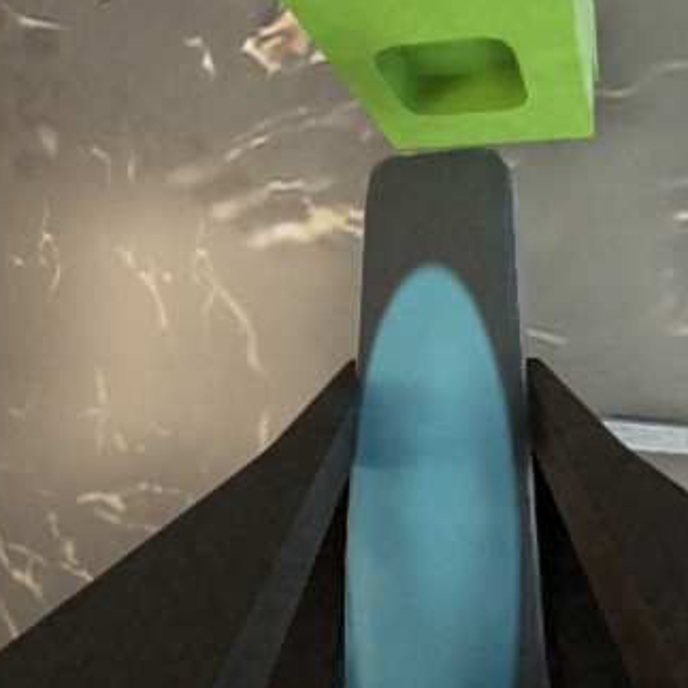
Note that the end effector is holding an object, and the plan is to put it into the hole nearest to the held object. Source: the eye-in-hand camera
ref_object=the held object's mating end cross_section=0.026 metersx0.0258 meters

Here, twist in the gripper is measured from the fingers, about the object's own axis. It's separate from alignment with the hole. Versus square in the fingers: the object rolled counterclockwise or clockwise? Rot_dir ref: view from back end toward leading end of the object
counterclockwise

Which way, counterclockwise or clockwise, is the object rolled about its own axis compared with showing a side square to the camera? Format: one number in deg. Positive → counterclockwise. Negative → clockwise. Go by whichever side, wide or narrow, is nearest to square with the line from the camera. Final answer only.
11

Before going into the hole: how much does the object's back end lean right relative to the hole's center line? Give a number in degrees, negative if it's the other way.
4

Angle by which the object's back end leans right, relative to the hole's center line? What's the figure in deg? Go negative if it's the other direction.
4

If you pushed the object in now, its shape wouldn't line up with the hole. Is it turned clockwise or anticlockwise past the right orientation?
It's turned clockwise past it.

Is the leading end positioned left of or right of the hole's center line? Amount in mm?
0 mm

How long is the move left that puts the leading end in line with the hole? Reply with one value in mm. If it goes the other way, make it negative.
0

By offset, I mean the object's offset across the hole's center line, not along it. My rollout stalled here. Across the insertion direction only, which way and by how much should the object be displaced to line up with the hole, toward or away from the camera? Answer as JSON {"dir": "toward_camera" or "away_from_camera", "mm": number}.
{"dir": "toward_camera", "mm": 2}

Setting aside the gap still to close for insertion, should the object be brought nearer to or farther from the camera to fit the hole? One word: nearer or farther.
nearer

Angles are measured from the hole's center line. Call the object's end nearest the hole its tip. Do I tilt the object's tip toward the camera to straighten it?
Yes.

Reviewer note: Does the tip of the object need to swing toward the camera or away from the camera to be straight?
The tip needs to swing 6° toward the camera.
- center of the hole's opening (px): (453, 80)
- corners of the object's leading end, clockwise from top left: (370, 151), (499, 137), (513, 193), (402, 204)
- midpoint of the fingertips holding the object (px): (445, 386)
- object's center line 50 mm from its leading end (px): (447, 454)
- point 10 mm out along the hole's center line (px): (450, 126)
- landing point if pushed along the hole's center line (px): (452, 86)
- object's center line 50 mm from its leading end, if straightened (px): (427, 455)
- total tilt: 7°
